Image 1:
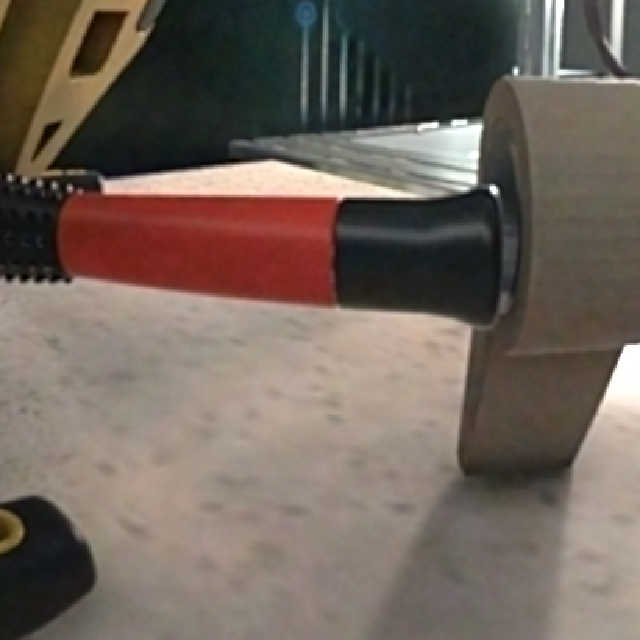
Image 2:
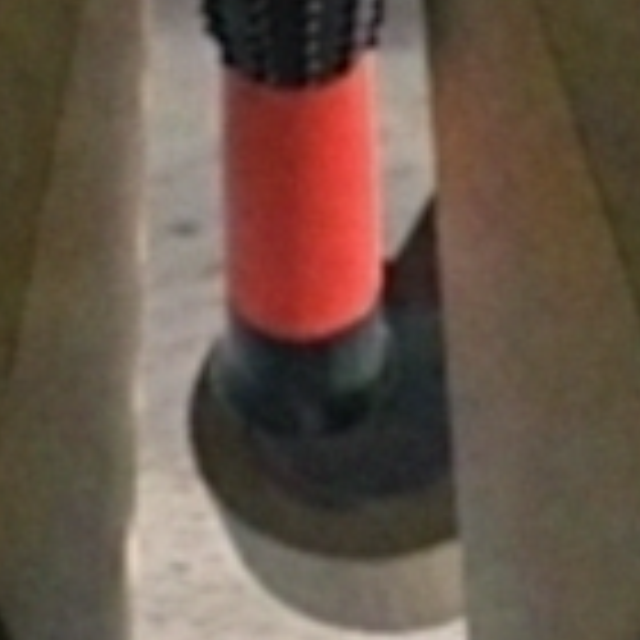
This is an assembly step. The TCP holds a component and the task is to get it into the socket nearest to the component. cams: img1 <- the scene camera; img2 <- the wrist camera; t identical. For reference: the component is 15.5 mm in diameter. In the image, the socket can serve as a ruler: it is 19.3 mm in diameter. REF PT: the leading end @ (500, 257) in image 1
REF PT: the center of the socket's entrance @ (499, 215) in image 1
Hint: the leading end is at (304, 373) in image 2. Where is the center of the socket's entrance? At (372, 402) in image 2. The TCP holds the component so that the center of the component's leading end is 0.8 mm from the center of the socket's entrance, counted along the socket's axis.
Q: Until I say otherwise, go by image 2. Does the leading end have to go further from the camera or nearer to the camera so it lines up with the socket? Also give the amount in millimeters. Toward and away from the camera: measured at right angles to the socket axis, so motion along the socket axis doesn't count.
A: nearer, 4.3 mm

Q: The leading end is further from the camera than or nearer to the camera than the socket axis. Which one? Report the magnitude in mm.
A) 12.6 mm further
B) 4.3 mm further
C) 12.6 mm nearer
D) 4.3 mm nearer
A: B

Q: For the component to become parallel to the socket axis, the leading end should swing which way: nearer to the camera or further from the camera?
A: nearer

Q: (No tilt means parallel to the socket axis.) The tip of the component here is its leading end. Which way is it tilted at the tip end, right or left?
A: left

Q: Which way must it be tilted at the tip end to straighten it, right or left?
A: right

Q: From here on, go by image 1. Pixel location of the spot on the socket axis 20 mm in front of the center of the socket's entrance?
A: (321, 215)

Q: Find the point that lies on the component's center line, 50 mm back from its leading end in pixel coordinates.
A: (67, 234)

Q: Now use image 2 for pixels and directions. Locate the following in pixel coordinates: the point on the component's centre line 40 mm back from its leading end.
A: (296, 111)

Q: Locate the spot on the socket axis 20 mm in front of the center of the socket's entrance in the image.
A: (343, 292)

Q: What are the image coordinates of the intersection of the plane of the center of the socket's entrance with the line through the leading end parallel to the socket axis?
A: (306, 377)

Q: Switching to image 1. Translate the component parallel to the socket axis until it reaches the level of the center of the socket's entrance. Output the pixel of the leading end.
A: (507, 257)

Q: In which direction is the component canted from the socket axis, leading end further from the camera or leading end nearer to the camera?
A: nearer

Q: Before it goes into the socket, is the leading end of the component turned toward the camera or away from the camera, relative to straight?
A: toward
